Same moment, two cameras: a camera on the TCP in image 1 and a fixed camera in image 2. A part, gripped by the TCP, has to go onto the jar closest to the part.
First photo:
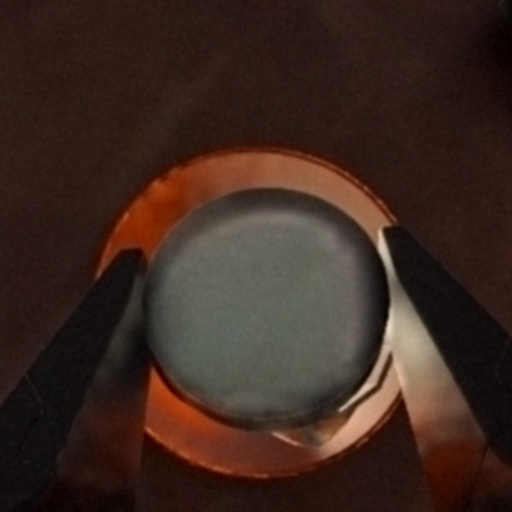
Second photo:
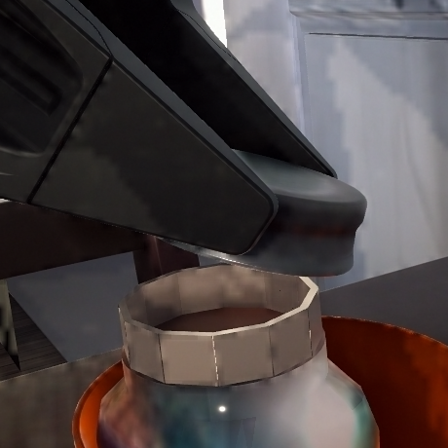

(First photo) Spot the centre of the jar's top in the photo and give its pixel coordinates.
(310, 332)
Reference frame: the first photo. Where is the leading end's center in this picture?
(268, 319)
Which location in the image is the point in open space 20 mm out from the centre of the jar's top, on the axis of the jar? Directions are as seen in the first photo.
(334, 324)
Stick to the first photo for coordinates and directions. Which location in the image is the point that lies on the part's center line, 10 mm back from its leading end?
(265, 298)
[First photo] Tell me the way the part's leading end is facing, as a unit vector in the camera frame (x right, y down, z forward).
[0.08, 0.57, 0.82]
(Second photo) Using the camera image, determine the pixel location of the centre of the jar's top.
(216, 295)
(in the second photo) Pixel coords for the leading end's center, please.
(239, 236)
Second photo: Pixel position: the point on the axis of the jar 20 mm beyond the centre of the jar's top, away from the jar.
(204, 188)
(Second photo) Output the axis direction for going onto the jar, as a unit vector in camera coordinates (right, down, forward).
[0.13, 0.97, 0.21]
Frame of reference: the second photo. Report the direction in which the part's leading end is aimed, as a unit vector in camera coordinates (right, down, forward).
[-0.21, 0.96, 0.18]
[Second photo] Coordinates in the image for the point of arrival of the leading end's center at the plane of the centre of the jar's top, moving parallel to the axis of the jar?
(244, 277)
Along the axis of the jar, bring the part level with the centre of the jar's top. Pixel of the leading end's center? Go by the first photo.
(262, 323)
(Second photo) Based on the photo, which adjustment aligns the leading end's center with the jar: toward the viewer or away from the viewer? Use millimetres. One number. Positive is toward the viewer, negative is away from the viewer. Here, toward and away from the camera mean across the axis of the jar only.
+7.9
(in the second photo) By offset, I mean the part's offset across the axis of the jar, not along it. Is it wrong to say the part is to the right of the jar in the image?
No
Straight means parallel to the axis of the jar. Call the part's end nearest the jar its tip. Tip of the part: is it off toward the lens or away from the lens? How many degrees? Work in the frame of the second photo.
Toward the lens, 3°
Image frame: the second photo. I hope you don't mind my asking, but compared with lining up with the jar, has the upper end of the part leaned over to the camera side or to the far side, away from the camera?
Far side
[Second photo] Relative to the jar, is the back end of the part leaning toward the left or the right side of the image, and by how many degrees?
Toward the right side, 19 degrees
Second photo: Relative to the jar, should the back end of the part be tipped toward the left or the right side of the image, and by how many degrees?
Toward the left side, 19 degrees
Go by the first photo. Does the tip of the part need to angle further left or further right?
Further left
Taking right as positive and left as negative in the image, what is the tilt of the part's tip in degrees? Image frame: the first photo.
10°
